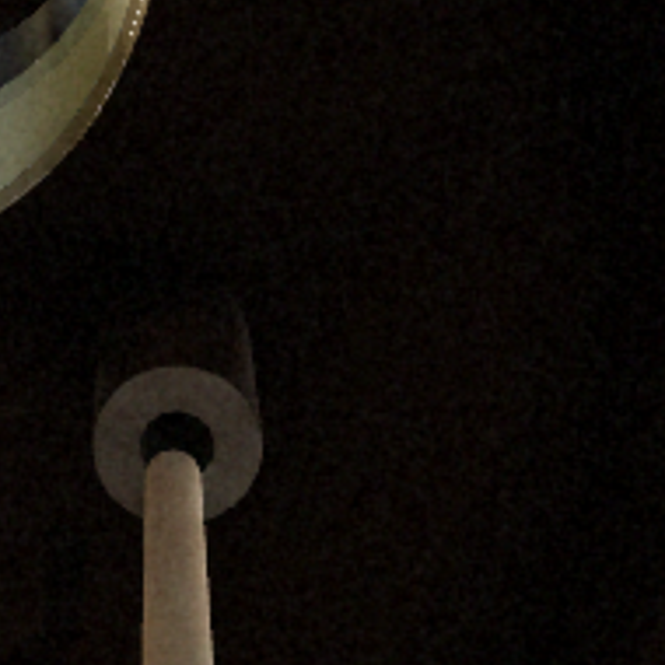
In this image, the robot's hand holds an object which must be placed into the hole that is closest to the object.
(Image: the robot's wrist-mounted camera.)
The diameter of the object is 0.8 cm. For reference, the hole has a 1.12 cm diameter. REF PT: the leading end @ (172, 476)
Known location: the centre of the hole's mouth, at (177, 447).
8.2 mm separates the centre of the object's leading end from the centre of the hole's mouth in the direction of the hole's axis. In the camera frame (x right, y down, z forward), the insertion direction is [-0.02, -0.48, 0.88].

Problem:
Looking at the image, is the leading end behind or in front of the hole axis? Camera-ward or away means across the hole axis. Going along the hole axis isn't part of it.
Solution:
Behind
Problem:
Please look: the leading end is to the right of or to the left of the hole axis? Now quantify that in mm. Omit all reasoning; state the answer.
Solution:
1 mm left
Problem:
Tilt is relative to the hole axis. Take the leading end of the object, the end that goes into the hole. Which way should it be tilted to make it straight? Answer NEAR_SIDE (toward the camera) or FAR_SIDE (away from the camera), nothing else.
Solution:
NEAR_SIDE
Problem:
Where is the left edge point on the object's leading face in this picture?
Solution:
(145, 477)
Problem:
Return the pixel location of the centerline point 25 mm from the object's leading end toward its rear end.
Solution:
(174, 533)
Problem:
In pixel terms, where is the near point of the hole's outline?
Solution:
(176, 410)
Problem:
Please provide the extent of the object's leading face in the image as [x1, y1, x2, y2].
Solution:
[145, 450, 200, 502]
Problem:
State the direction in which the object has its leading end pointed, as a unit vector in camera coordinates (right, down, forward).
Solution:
[-0.02, -0.42, 0.91]
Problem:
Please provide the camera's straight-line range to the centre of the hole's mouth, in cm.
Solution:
29.7 cm
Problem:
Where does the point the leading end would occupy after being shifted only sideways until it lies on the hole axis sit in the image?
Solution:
(177, 467)
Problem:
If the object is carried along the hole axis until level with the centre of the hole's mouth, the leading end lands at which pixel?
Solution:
(172, 456)
